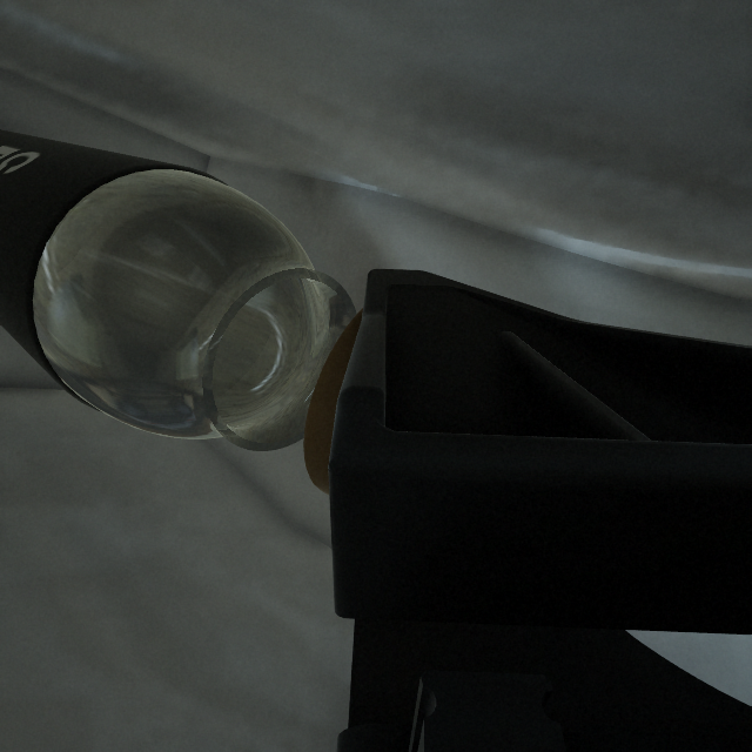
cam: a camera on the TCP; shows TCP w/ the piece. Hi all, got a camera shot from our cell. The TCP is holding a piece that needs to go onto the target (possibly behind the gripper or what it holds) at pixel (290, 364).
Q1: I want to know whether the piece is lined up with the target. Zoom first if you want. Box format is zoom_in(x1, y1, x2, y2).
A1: zoom_in(100, 180, 550, 630)
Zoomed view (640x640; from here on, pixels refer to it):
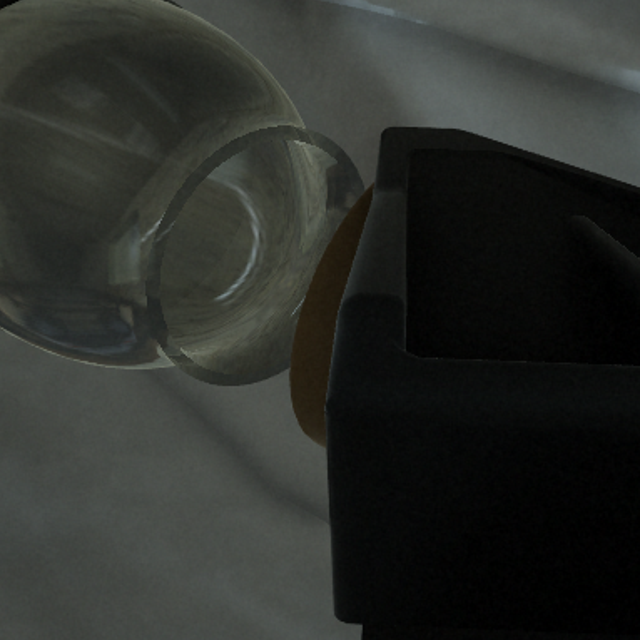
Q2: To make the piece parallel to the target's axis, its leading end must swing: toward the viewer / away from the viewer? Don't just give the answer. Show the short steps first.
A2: Leading end at x=388, y=299
10 mm back along its center line: x=441, y=323
If it were straight, that would be at x=434, y=322
The difference has a component of 7.2 px away from the viewer
At about 3.55 px/mm, that's 7.2 / 3.55 = 2.0 mm
Its back end leans asin(2.0 / 10) = 12° that way, so its leading end points toward the viewer
Answer: Away
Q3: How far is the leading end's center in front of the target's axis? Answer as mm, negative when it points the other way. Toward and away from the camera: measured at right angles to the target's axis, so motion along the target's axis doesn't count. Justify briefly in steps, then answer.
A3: Leading end at x=388, y=299, target at x=271, y=262
Gap along the axis ≈ 8.7 mm
Pushed straight on, it lands at x=352, y=281
Its miss has a component of 80.1 px away from the viewer
Scale that way ≈ 4.31 px/mm
Offset = 80.1 / 4.31 = 18.6 mm
Answer: -18.6
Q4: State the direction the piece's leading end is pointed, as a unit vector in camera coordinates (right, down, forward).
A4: [-0.82, -0.36, 0.44]
